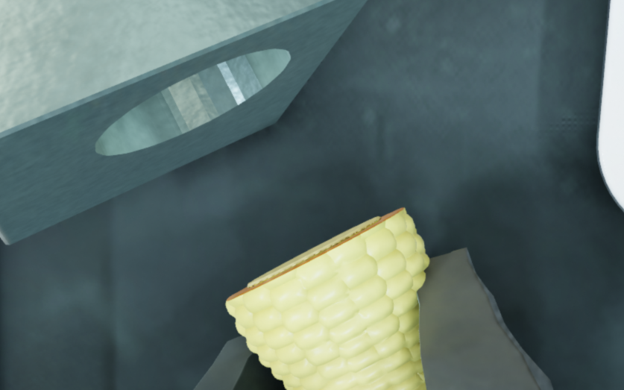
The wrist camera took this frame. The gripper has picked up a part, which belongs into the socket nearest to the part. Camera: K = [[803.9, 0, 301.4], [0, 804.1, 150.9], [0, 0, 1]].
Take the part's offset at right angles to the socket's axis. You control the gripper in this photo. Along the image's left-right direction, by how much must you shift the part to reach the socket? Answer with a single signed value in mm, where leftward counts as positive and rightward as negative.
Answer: +7 mm

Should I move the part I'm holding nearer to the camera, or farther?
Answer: I should move it nearer.

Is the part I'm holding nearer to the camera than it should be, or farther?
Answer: It's farther than it should be.

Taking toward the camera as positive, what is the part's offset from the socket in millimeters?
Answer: -2 mm
